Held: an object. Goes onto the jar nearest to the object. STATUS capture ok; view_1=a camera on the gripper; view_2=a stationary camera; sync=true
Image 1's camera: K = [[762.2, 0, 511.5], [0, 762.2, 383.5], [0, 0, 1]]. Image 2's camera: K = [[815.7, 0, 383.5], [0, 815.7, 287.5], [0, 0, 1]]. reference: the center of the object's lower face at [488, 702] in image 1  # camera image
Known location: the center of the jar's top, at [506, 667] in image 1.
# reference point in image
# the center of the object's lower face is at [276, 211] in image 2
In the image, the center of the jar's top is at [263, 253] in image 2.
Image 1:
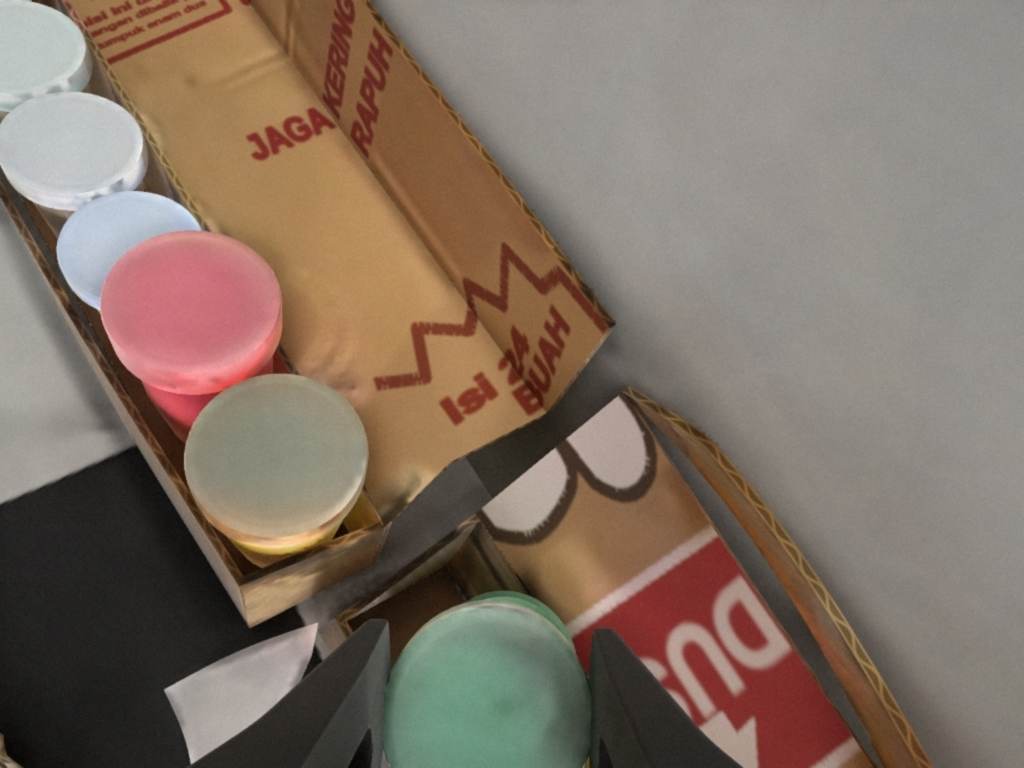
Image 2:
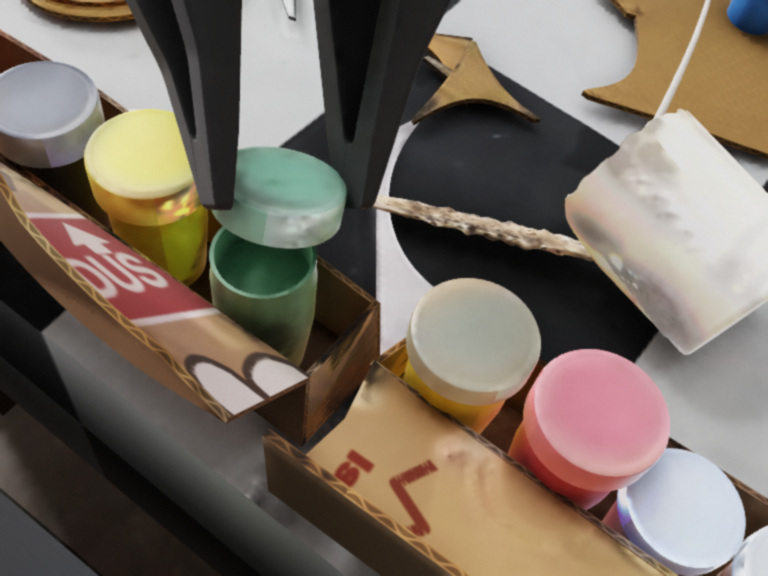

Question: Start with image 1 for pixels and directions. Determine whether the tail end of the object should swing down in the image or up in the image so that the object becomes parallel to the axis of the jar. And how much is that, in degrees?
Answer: up, 17°
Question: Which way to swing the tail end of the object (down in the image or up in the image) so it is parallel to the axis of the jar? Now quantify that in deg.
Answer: up, 17°
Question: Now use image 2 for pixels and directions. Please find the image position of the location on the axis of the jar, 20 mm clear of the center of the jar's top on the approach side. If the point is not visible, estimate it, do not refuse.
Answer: [262, 200]
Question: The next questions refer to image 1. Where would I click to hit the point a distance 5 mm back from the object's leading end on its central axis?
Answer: [487, 711]
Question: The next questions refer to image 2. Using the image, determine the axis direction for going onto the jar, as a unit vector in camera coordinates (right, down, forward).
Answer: [-0.11, 0.54, 0.83]
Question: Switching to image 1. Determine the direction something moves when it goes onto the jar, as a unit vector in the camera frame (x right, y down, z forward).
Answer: [-0.25, 0.43, 0.87]
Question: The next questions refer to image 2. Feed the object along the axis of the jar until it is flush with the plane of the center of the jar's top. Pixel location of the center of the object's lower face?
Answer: [276, 230]
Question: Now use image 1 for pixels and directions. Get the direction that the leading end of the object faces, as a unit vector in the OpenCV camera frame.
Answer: [-0.02, 0.17, 0.99]
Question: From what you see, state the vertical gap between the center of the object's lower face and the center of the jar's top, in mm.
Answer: 7 mm
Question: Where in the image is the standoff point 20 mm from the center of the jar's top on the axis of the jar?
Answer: [539, 653]
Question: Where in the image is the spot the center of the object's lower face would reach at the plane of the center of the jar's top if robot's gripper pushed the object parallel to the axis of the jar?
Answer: [478, 705]
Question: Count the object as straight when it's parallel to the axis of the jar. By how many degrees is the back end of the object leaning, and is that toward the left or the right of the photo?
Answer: 13°, toward the left.
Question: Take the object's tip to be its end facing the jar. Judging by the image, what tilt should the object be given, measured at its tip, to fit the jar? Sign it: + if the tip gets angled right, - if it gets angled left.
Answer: -13°
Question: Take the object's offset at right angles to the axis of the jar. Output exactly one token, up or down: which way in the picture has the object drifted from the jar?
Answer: down
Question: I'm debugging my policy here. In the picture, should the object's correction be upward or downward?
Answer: Upward
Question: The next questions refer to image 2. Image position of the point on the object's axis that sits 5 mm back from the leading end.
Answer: [279, 192]
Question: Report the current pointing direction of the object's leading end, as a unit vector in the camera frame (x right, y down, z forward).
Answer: [-0.22, 0.78, 0.58]
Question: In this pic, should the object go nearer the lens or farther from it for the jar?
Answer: Nearer
